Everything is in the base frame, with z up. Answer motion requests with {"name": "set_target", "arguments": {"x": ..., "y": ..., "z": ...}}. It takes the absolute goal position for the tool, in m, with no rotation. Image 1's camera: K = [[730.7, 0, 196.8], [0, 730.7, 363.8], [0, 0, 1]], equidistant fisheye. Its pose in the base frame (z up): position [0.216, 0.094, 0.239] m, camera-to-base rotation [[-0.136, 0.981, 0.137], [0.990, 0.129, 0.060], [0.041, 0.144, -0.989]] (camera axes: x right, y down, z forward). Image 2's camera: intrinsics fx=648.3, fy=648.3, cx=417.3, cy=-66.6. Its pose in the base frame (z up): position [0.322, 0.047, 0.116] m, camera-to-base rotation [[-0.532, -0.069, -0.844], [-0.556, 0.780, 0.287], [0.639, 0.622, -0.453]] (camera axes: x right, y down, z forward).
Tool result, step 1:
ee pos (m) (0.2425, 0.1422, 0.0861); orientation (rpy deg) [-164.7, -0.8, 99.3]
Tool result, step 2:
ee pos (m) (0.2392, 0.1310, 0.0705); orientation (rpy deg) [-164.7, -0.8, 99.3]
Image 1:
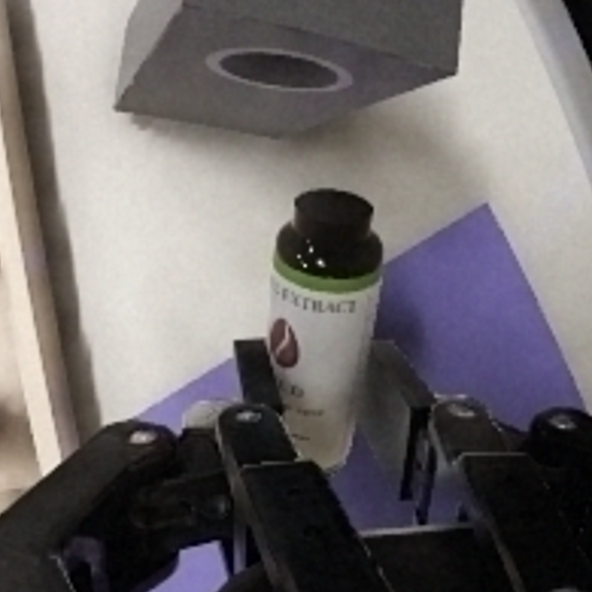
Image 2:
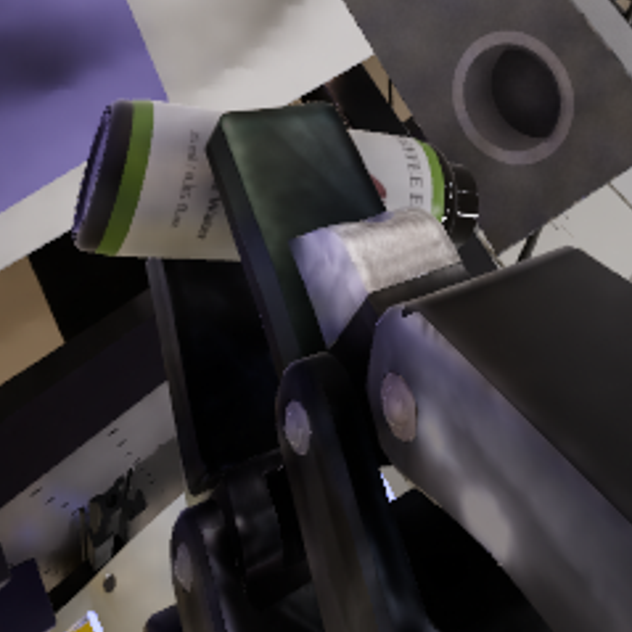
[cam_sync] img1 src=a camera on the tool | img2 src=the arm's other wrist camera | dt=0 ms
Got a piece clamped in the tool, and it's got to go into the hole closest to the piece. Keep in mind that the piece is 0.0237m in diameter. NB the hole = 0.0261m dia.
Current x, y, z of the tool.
(0.2392, 0.1310, 0.0705)
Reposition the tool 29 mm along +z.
{"name": "set_target", "arguments": {"x": 0.2392, "y": 0.1310, "z": 0.0995}}
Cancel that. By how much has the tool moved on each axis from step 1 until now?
(-0.0033, -0.0112, -0.0156)
